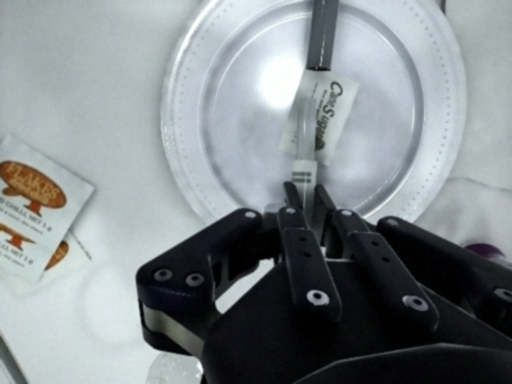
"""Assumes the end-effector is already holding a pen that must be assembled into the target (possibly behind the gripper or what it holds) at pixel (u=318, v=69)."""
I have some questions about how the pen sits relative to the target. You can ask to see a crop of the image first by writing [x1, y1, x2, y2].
[260, 30, 420, 190]
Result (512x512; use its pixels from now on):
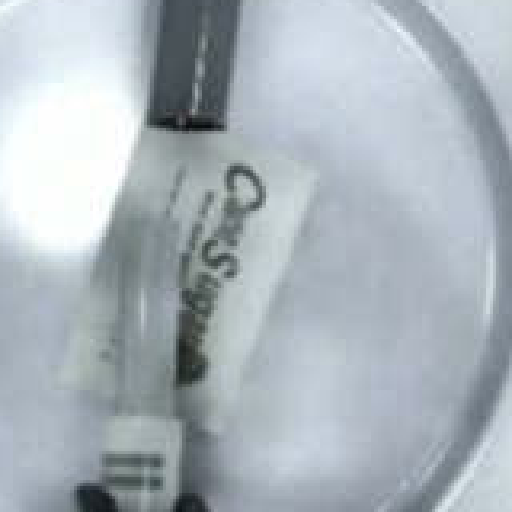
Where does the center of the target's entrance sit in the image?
(186, 125)
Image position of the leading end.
(152, 224)
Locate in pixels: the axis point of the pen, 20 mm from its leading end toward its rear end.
(146, 332)
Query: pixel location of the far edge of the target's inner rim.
(185, 130)
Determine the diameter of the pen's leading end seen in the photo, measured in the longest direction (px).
59
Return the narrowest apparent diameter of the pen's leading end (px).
19
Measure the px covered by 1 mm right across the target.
5.6
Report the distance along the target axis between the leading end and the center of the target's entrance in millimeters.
17.7 mm
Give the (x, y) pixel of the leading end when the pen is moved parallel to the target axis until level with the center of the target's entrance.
(164, 120)
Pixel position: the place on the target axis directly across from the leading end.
(173, 226)
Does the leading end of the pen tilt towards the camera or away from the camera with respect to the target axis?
Away
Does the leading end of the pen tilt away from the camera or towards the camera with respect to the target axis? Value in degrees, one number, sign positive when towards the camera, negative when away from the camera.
-15
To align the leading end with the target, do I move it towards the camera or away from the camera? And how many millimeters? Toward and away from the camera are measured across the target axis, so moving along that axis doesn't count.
Unclear from this view: probably between 1.0 mm away and 16.0 mm away. A closer look or another angle would help.
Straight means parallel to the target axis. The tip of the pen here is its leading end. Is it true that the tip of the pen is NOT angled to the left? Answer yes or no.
no
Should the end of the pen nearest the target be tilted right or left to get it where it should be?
right
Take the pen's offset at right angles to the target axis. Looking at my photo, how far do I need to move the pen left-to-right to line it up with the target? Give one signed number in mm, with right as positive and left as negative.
+3.9 mm
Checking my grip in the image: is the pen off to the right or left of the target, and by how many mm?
Left, 3.9 mm
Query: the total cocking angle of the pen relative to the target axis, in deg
15
